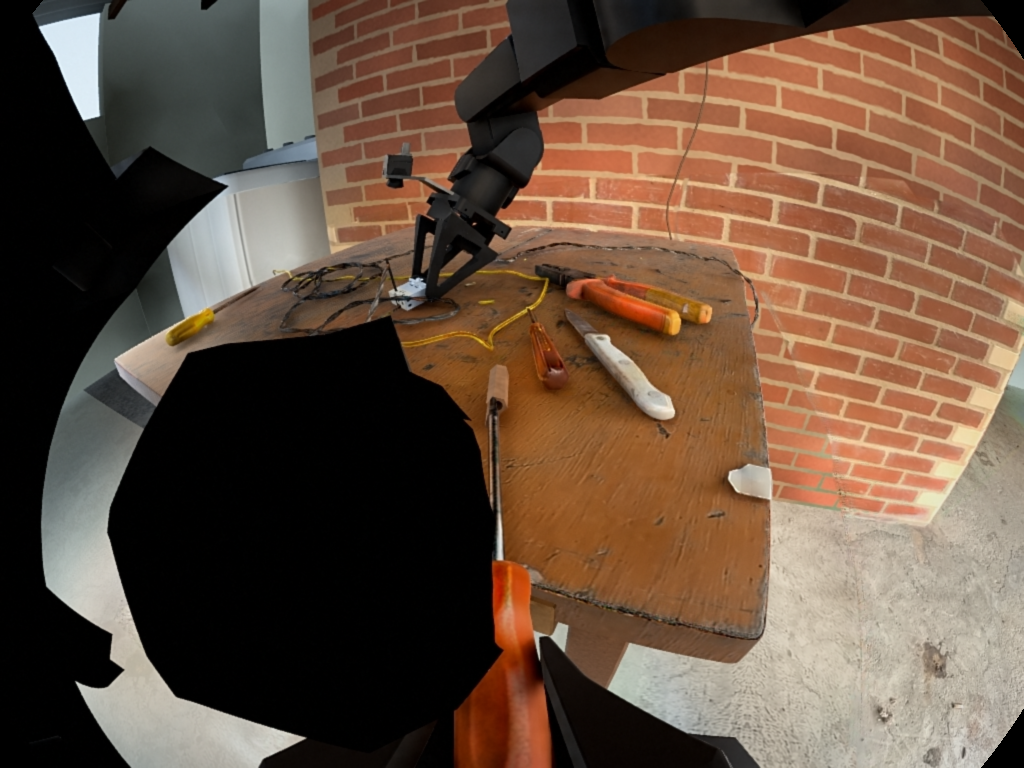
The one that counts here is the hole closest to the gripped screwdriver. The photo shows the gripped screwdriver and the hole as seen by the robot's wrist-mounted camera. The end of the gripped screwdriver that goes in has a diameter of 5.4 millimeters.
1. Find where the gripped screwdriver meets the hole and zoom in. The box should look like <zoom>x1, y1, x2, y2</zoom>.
<zoom>450, 340, 550, 440</zoom>
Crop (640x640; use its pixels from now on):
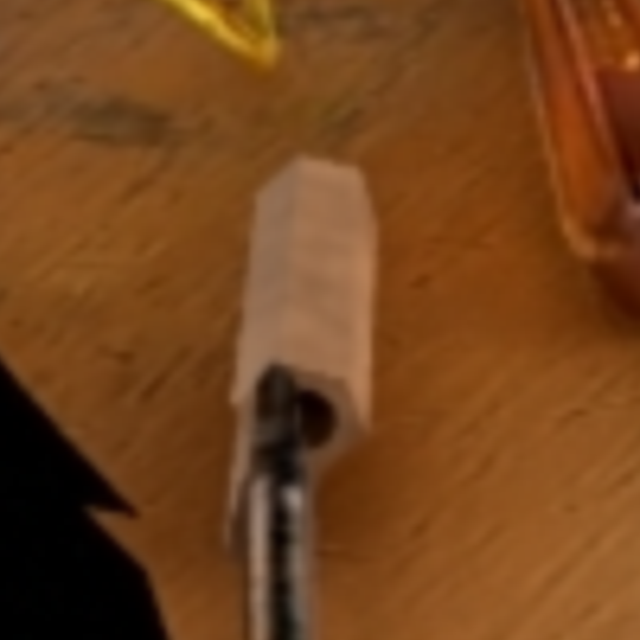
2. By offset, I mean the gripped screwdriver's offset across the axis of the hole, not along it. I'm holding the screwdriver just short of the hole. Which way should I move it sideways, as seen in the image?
Right.
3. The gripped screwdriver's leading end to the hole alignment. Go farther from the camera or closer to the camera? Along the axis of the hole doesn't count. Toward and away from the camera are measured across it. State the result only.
farther
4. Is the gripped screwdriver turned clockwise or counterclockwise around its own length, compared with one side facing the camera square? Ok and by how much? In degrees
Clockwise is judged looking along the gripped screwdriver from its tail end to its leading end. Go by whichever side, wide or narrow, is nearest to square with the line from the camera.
Can't tell exactly from this view: probably between 16° clockwise and 13° counterclockwise. A closer look or another angle would help.
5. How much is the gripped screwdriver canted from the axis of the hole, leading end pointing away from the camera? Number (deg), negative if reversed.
-1
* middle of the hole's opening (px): (299, 419)
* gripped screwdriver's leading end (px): (275, 365)
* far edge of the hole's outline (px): (297, 451)
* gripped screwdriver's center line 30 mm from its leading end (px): (281, 594)
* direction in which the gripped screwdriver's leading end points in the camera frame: [-0.05, -0.53, 0.84]
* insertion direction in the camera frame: [0.01, -0.51, 0.86]
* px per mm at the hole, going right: 11.8
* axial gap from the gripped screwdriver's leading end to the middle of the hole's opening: 3.3 mm
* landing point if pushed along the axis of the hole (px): (277, 344)
